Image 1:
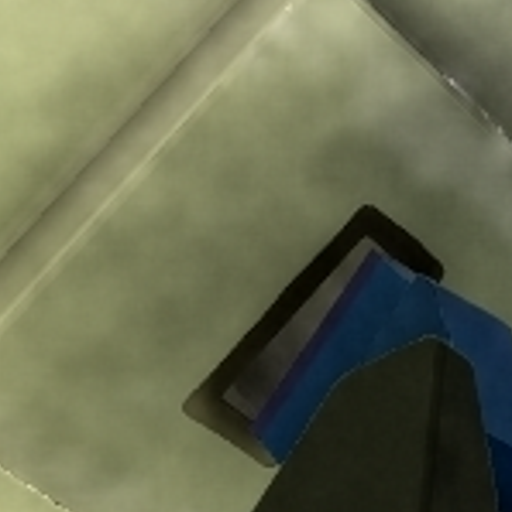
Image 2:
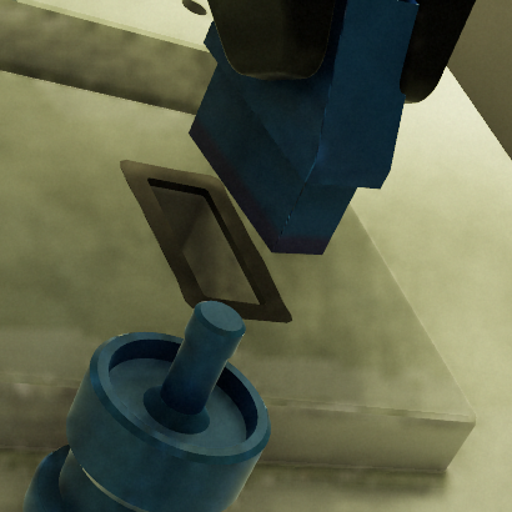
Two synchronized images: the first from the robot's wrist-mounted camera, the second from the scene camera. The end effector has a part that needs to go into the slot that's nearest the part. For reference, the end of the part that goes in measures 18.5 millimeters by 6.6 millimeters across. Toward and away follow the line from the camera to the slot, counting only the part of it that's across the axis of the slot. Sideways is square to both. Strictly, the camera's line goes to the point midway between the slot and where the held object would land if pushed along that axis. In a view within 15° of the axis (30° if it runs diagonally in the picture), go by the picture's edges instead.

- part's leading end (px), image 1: (338, 352)
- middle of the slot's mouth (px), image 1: (319, 337)
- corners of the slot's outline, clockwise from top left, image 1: (364, 234), (416, 278), (273, 439), (217, 398)
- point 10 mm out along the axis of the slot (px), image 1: (365, 388)
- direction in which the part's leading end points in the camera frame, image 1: [-0.48, -0.32, 0.82]
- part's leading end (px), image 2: (255, 193)
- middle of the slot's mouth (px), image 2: (205, 240)
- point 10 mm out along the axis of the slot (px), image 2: (241, 161)
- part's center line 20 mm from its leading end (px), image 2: (335, 22)
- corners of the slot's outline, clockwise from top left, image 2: (144, 176), (207, 188), (268, 305), (204, 296)
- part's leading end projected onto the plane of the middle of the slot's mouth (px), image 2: (229, 248)
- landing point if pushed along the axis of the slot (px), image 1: (306, 316)
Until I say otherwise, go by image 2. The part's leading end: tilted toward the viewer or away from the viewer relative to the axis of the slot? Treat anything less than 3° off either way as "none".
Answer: none
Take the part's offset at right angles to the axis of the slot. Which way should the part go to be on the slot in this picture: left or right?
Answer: left
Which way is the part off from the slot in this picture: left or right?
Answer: right
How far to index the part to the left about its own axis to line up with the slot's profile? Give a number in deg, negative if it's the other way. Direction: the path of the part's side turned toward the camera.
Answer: 9
